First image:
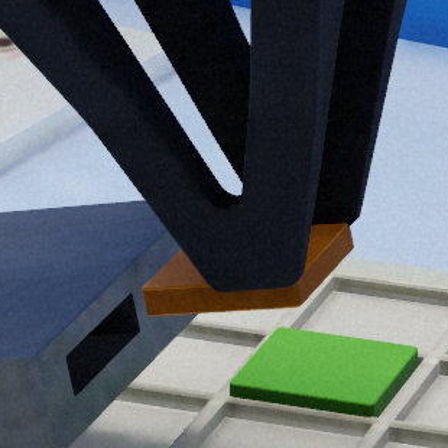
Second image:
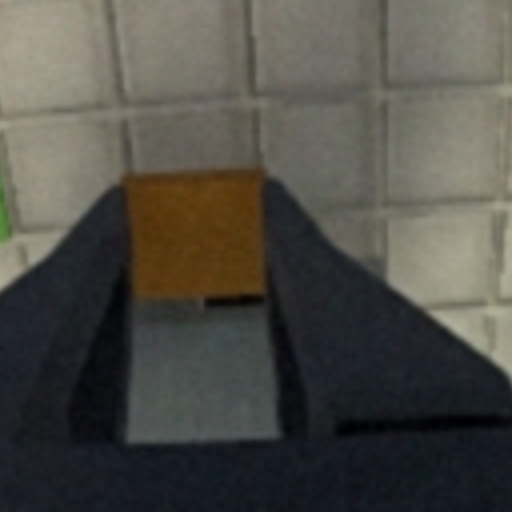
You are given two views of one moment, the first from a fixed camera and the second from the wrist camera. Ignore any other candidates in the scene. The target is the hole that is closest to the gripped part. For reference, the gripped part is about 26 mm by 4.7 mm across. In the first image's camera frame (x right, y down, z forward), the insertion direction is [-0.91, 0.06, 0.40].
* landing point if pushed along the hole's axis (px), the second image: [205, 319]

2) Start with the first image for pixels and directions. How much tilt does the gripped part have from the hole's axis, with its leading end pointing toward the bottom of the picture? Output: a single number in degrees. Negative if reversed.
-0.8
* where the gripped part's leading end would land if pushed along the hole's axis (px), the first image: [125, 276]
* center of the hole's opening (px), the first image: [103, 343]
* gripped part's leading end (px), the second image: [202, 288]
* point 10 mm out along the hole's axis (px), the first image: [162, 339]
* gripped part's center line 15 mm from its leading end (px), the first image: [260, 267]
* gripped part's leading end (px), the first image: [172, 272]
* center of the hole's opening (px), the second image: [269, 293]

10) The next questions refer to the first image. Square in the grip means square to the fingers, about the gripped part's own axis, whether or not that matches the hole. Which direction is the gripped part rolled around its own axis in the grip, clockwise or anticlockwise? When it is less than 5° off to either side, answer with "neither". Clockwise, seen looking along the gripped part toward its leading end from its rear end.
neither
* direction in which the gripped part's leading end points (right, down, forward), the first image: [-0.91, 0.05, 0.41]

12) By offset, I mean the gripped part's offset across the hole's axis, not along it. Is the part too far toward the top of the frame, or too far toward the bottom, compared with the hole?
Too far toward the top

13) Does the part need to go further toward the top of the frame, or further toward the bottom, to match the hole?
Further toward the bottom
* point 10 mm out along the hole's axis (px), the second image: [268, 255]
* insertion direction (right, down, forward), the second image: [0.12, 0.71, 0.69]

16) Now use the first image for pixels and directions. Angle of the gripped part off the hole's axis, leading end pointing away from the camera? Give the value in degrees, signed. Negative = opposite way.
0.4

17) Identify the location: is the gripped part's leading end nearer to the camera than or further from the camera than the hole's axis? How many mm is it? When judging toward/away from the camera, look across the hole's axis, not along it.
10 mm further

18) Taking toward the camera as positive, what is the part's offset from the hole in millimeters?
-10 mm
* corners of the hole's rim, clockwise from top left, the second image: [200, 285], [337, 277], [340, 301], [199, 308]
